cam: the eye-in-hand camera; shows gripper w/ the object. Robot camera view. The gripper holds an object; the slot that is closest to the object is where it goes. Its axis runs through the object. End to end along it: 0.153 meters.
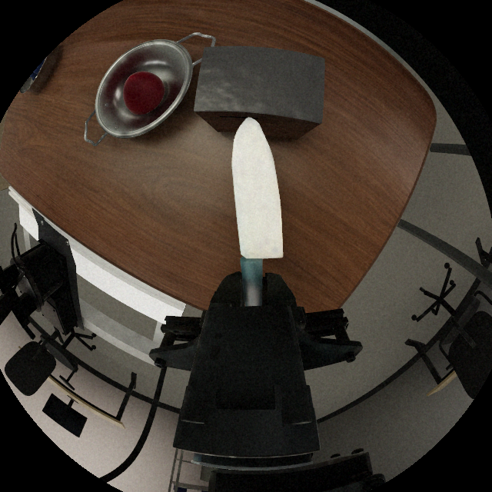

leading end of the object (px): [249, 117]
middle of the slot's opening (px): [238, 117]
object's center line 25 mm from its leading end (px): [252, 160]
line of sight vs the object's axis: 73.6°
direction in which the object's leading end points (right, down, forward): [-0.07, -0.92, -0.38]
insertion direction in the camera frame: [0.10, -0.91, -0.39]
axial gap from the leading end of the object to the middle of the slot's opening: 2.2 mm
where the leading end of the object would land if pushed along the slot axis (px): [249, 113]
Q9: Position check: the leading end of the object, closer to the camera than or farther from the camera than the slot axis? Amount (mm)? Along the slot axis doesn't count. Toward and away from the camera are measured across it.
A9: Can't tell exactly from this view: somewhere between 12.0 mm closer and 1.0 mm closer. A closer look or another angle would help.
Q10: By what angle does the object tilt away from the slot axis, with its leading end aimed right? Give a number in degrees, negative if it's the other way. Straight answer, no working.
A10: -9.2
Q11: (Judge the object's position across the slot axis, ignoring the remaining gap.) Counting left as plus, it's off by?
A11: -6.0 mm
